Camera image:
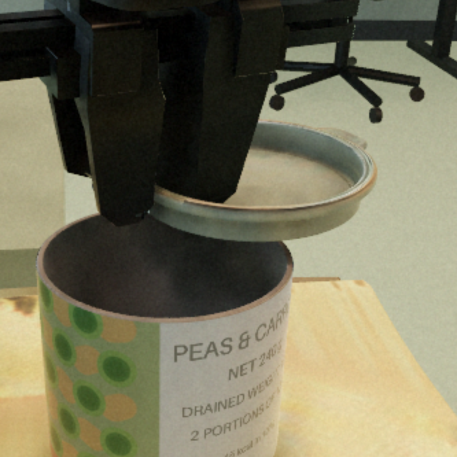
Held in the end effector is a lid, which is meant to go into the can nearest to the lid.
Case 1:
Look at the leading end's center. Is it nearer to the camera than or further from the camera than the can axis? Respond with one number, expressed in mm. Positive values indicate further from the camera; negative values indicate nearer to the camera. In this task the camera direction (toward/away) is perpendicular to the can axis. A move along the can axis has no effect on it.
+19.5
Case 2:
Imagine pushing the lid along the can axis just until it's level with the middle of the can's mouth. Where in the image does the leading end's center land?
[246, 224]
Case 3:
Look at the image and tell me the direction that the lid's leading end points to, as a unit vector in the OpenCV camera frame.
[-0.03, 0.87, 0.50]
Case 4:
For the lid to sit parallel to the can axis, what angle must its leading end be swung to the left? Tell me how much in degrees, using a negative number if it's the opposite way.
+1
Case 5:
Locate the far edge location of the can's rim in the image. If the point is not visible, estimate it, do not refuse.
[172, 206]
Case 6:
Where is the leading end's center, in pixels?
[248, 192]
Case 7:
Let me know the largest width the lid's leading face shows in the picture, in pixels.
225
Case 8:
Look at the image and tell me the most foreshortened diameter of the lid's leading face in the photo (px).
90
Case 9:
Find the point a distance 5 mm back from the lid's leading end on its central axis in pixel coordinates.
[249, 174]
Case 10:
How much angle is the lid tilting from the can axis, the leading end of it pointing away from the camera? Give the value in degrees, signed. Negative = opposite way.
+1
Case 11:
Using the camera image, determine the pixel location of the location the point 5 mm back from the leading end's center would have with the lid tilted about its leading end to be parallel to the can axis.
[249, 174]
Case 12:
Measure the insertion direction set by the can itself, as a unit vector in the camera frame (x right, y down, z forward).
[-0.04, 0.88, 0.48]
